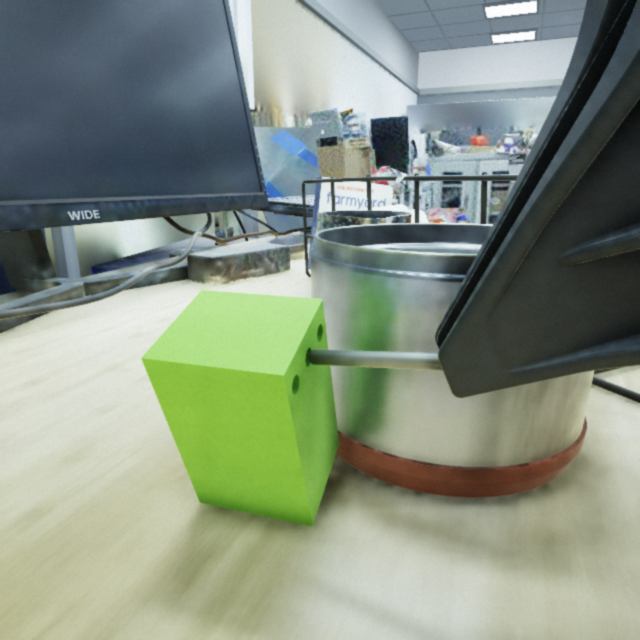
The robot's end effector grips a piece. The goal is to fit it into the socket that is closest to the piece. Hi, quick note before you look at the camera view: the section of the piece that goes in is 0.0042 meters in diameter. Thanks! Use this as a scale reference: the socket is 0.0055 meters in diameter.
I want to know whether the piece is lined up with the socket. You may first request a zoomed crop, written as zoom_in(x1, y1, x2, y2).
zoom_in(260, 270, 420, 430)
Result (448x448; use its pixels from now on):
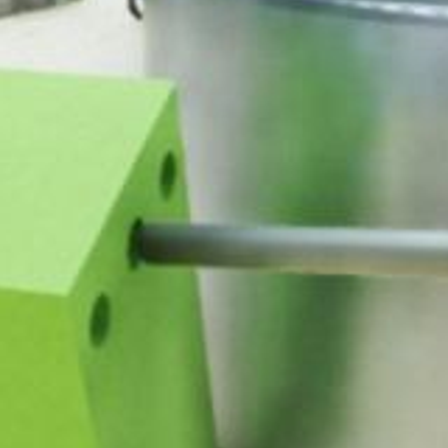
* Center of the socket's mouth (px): (136, 244)
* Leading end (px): (141, 243)
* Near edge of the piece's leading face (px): (130, 242)
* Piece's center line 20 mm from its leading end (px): (326, 250)
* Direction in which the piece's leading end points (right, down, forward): [-0.87, 0.01, 0.49]
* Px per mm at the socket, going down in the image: 9.9
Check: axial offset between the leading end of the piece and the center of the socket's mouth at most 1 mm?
Yes
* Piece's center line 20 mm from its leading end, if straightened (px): (338, 265)
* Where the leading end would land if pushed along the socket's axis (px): (135, 242)
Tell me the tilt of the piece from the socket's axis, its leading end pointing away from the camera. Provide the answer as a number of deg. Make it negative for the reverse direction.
13.1
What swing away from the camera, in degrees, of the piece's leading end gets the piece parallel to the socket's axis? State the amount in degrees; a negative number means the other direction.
-13.1
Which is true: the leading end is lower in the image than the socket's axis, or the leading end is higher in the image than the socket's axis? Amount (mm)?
0 mm
